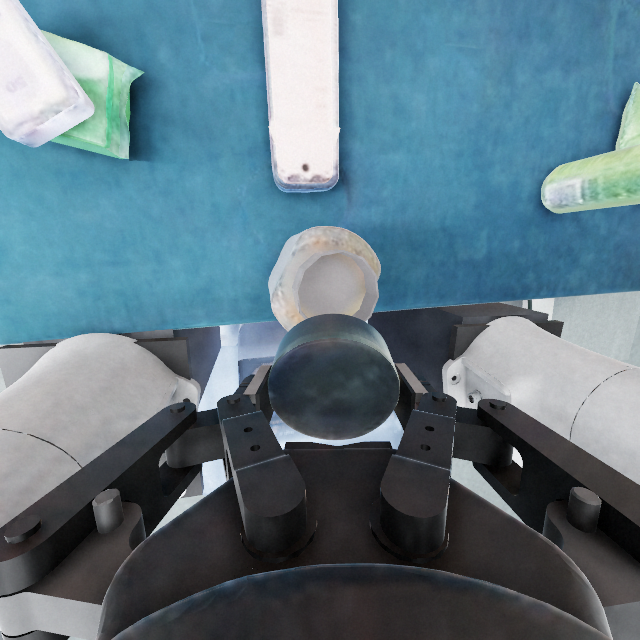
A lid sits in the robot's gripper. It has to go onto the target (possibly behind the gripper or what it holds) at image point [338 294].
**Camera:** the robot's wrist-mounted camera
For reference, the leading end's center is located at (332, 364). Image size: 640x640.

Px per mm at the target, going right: 1.5
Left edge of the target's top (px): (295, 295)

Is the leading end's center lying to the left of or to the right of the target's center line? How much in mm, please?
Left, 12.7 mm

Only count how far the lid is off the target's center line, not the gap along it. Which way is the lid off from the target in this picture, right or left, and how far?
Left, 12.7 mm
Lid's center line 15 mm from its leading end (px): (333, 382)
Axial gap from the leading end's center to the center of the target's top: 36.2 mm
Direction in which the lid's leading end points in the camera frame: [0.02, -0.45, 0.89]

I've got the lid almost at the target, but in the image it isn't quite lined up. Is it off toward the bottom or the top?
bottom

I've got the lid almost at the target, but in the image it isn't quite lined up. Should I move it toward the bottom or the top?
top
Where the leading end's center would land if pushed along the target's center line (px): (319, 343)

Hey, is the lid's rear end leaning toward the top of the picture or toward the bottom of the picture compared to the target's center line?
Down
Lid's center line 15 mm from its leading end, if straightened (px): (340, 376)
